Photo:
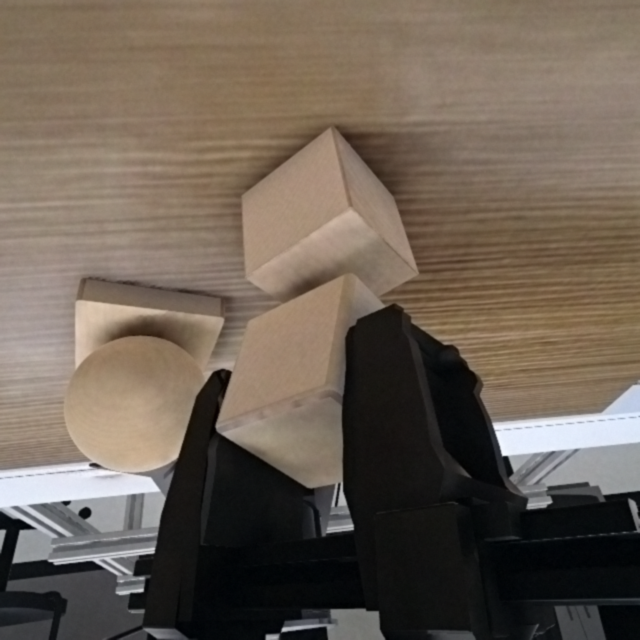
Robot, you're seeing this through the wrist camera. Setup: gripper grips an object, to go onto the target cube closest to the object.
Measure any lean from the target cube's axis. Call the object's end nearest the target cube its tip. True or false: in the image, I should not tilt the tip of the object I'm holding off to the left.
False
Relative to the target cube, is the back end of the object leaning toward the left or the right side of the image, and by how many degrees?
Toward the left side, 15 degrees
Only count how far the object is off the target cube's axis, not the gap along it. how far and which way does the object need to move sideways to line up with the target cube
1 mm right
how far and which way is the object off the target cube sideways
1 mm left
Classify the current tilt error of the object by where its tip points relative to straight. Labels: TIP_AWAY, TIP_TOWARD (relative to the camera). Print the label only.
TIP_AWAY
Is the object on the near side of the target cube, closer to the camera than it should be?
No
